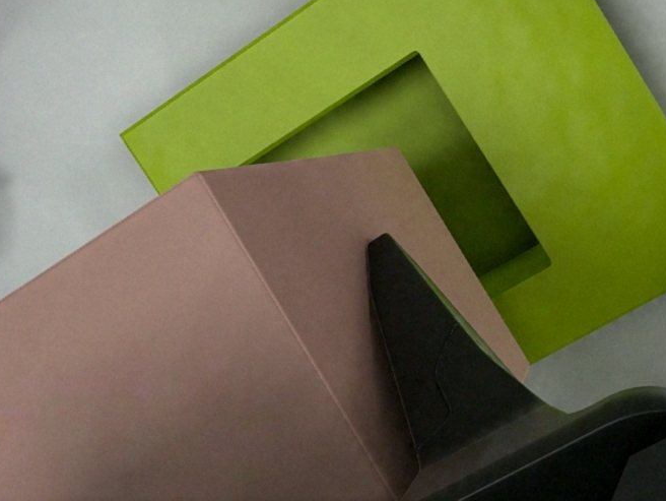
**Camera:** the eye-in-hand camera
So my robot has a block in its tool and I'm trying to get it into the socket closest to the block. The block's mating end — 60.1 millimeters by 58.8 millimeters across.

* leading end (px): [356, 316]
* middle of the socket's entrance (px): [377, 223]
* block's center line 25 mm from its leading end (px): [324, 340]
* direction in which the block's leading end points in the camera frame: [0.27, -0.09, 0.96]
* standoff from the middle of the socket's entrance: 0.0114 m
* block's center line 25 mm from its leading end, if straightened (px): [335, 352]
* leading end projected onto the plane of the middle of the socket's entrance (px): [365, 302]

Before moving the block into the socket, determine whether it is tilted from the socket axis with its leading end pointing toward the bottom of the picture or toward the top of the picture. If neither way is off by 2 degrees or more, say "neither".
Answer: down

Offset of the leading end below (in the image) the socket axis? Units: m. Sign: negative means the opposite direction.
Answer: 0.0201

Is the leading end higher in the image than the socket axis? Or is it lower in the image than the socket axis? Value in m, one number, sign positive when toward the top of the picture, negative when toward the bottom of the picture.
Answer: -0.0201

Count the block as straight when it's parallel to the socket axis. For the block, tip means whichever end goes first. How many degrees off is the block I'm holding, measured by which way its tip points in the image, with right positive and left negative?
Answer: 6°

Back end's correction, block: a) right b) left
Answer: a
